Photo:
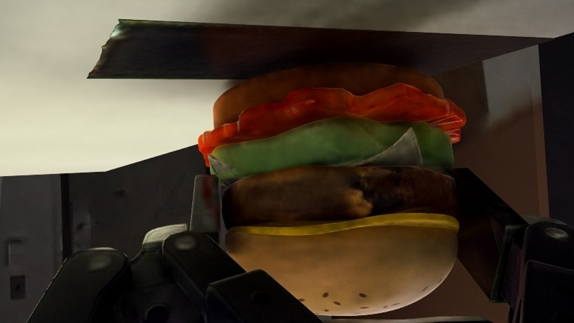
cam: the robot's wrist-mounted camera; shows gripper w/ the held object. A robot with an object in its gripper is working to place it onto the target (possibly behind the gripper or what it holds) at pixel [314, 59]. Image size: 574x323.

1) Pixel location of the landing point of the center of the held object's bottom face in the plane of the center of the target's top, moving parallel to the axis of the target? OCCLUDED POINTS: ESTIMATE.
(318, 78)
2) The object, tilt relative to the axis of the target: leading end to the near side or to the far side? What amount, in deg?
Far side, 8°
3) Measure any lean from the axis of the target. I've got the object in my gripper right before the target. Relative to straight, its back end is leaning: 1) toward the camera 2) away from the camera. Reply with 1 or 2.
1
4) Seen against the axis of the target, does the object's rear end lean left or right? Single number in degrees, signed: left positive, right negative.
0
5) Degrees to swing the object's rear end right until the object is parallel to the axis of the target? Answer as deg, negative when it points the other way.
0
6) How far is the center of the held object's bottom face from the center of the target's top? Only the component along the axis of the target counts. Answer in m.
0.0069 m
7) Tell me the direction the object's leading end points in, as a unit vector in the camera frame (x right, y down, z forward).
[-0.04, -0.97, 0.24]
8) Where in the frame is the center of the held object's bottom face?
(320, 100)
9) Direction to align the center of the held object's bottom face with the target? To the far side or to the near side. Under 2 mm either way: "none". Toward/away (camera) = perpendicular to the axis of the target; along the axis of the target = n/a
Near side
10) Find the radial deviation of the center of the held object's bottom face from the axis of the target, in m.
0.0276 m
